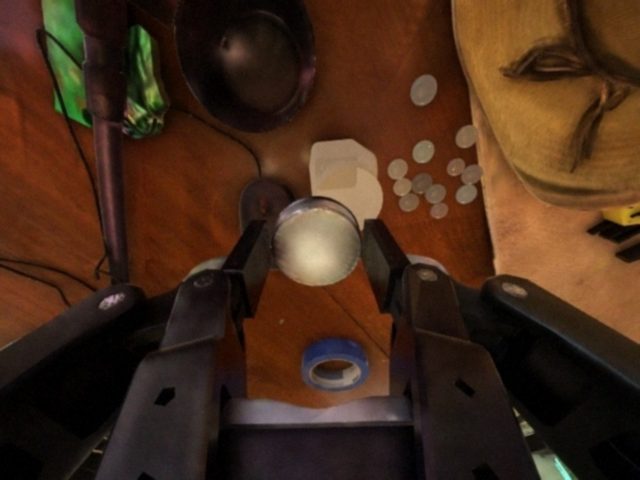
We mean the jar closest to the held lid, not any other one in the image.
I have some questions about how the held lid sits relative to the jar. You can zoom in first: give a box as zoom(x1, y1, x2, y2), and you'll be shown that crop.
zoom(240, 80, 440, 280)
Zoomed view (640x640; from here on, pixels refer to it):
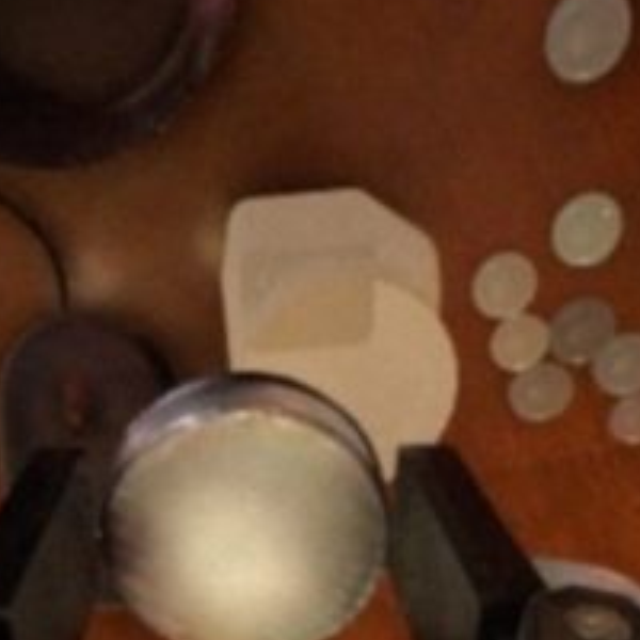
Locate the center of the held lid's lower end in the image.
(245, 506)
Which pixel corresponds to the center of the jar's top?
(348, 393)
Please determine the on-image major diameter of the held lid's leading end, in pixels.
276 px
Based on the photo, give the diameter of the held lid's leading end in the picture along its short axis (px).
247 px
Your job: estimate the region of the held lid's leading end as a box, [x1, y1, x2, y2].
[108, 370, 383, 619]
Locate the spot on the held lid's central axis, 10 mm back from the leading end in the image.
(245, 539)
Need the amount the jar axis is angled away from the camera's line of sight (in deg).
21.2°
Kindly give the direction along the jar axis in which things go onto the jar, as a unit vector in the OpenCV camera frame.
[-0.01, -0.49, 0.87]
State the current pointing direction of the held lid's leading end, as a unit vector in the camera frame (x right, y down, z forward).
[-0.01, -0.48, 0.88]
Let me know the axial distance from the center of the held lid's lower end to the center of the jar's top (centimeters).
1.86 cm
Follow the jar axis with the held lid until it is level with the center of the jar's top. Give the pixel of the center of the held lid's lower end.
(246, 457)
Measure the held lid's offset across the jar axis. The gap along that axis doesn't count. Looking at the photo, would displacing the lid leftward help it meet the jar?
No
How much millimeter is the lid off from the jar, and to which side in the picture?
19.5 mm to the left
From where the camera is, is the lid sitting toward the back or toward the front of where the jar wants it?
back
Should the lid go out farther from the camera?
No
